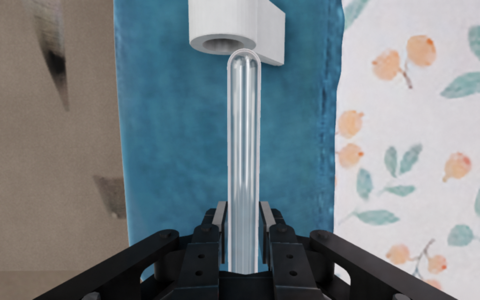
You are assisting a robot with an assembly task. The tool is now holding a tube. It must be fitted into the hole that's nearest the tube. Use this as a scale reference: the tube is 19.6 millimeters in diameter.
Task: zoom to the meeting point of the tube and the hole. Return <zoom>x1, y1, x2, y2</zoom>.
<zoom>150, 10, 330, 190</zoom>
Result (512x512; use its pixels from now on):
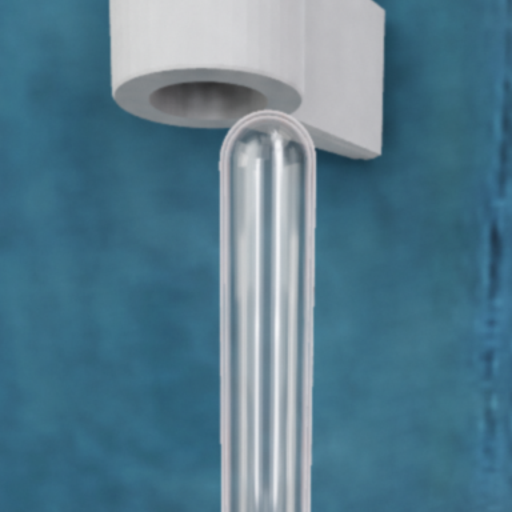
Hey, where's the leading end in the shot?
(268, 112)
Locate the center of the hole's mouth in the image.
(208, 102)
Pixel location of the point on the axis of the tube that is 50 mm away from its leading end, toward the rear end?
(266, 358)
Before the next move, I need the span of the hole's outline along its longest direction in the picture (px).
119 px
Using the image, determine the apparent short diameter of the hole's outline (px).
38 px
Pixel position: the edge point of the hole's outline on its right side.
(268, 102)
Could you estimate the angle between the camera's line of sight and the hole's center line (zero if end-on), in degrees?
73 degrees
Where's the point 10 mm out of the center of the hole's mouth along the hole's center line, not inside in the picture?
(209, 153)
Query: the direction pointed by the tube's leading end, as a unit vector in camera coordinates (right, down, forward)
[0.00, -0.99, -0.16]
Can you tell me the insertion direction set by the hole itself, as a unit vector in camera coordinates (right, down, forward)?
[0.00, -0.99, -0.13]
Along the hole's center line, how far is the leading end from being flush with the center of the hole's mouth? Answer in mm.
2 mm
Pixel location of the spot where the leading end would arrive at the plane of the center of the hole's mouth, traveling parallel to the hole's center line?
(268, 99)
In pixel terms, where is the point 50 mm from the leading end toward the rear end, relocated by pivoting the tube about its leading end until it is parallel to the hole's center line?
(267, 359)
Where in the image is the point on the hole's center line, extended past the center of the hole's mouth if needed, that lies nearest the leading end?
(208, 114)
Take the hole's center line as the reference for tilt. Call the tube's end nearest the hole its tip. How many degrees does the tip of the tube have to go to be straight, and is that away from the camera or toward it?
2°, away from the camera
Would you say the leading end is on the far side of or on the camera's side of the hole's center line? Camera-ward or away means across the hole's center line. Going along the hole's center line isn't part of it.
Camera's side
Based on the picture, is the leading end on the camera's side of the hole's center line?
Yes
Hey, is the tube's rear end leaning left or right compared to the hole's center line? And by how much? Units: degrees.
0 degrees
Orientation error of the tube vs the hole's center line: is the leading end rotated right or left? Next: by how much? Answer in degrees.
0 degrees
